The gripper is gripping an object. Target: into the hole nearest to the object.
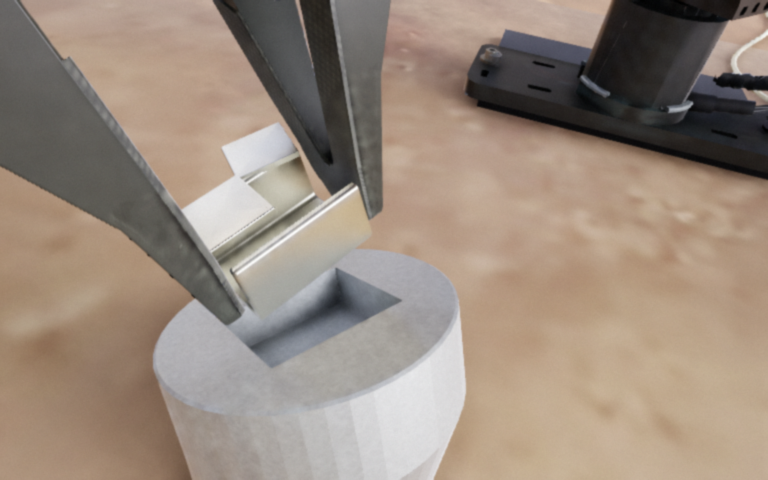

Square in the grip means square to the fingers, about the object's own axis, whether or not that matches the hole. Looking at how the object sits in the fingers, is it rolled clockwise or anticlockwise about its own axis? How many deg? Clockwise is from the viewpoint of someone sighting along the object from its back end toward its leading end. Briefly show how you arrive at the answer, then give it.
Across its leading end, its midline runs from [237, 296] to [342, 218]
Square in the fingers, that would run from [236, 295] to [343, 219]
So it's rolled about 2° anticlockwise
=> anticlockwise, 2 degrees

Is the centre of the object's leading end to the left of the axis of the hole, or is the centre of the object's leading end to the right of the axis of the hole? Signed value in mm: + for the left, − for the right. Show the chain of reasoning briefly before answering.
Leading end at [292, 255], hole at [308, 309]
Gap along the axis ≈ 16.7 mm
Pushed straight in, it lands at [305, 314]
Its miss has a component of 4.6 px to the left
Scale that way ≈ 3.95 px/mm
Offset = 4.6 / 3.95 = 1.2 mm
=> 1.2

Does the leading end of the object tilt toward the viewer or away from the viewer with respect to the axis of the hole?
away

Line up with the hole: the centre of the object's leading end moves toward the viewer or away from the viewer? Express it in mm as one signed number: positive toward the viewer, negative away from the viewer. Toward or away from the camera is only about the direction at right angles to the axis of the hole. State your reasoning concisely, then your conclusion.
Leading end at [292, 255], hole at [308, 309]
Gap along the axis ≈ 16.7 mm
Pushed straight in, it lands at [305, 314]
Its miss has a component of 4.3 px toward the viewer
Scale that way ≈ 1.88 px/mm
Offset = 4.3 / 1.88 = 2.3 mm
=> -2.3

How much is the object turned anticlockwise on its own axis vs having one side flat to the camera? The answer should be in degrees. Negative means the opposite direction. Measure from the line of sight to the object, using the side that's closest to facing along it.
17

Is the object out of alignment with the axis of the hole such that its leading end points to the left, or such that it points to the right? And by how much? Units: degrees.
right, 10 degrees

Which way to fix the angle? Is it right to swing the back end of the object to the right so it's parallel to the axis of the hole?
yes
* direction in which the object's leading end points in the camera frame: [0.19, 0.68, 0.70]
